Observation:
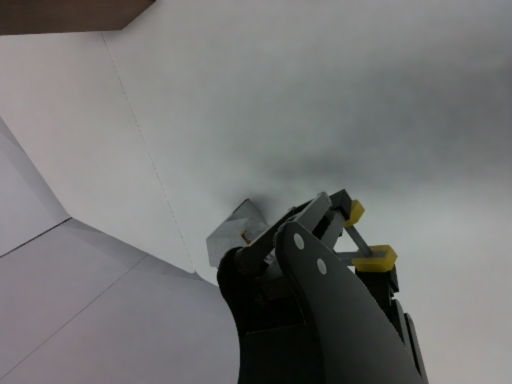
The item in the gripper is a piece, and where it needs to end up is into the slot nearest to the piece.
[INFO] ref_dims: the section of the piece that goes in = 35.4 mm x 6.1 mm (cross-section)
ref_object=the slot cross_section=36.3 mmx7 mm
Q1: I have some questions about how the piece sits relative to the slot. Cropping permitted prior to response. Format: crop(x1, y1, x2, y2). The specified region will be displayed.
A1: crop(180, 150, 360, 330)
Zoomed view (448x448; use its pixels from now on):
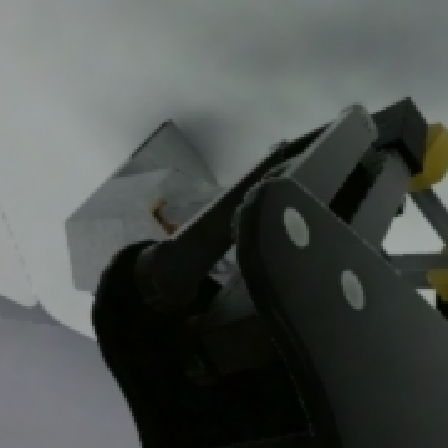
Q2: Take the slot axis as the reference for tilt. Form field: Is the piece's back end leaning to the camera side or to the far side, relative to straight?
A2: The back end leans 2° to the camera side.
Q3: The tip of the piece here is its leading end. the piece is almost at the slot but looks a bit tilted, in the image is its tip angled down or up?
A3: its tip is angled down.
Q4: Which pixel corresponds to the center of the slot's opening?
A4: (186,244)
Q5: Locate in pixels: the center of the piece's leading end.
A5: (185,244)
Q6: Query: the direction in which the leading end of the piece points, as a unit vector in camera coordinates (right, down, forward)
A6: [-0.48, 0.25, 0.84]
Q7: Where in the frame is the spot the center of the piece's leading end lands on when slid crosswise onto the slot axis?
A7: (190,244)
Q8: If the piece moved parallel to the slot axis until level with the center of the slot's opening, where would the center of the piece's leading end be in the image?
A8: (181,244)
